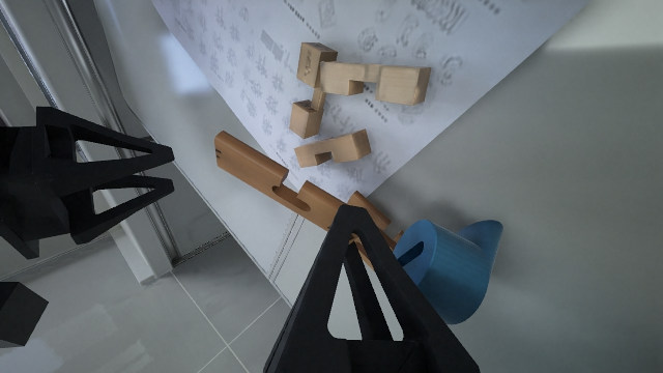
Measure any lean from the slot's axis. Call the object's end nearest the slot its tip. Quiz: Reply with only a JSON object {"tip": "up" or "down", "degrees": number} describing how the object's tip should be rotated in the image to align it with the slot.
{"tip": "up", "degrees": 4}
